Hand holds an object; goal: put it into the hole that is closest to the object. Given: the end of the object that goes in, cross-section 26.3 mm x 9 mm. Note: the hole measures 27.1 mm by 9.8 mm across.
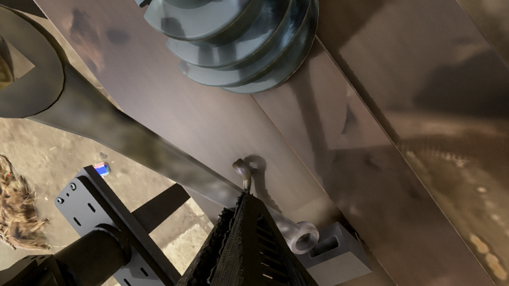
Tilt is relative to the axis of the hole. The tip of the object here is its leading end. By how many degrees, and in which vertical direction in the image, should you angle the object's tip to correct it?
6° down

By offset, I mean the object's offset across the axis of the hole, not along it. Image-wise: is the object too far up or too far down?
Too far down

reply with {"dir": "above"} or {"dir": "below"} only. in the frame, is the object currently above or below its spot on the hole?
{"dir": "below"}

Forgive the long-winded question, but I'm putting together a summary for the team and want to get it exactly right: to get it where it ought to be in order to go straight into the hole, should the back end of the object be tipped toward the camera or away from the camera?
Away

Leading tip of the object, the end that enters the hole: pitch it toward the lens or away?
Toward the lens

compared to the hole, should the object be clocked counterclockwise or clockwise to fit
clockwise

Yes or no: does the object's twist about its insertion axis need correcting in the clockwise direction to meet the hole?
Yes

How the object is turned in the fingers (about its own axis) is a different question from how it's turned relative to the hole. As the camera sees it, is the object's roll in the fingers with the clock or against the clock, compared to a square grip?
against the clock

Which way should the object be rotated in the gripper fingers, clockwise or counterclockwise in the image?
Clockwise
